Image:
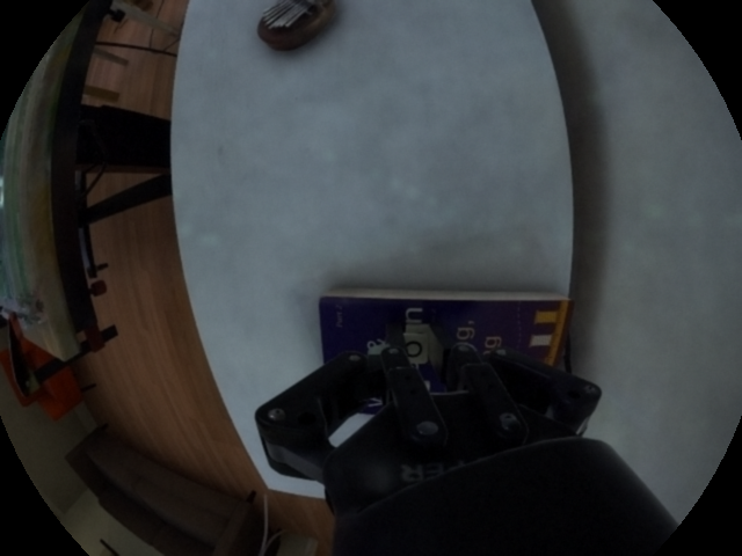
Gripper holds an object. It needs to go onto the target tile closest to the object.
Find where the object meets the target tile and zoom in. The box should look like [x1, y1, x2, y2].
[350, 270, 470, 390]
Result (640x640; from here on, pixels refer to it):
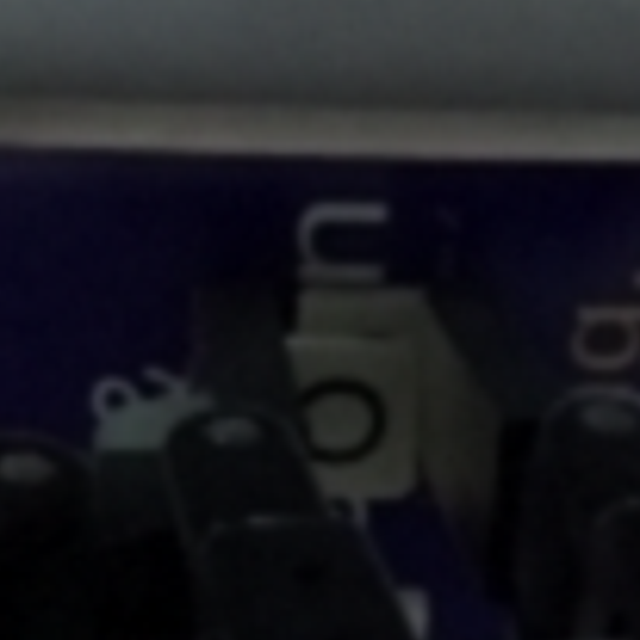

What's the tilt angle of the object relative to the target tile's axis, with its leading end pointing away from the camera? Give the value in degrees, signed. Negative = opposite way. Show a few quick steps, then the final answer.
Leading end at (332, 414)
10 mm back along its center line: (346, 433)
If it were straight, that would be at (335, 456)
The difference has a component of 19.7 px nearer to the camera
At about 7.41 px/mm, that's 19.7 / 7.41 = 2.7 mm
Its back end leans asin(2.7 / 10) = 16° that way, so its leading end points further from the camera
Answer: 16
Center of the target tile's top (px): (373, 369)
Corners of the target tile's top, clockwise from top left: (300, 298), (456, 301), (443, 436), (293, 433)
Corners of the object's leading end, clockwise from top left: (255, 336), (414, 335), (407, 488), (250, 490)
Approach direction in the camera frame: [0.10, -0.25, 0.96]
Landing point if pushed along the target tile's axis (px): (330, 378)
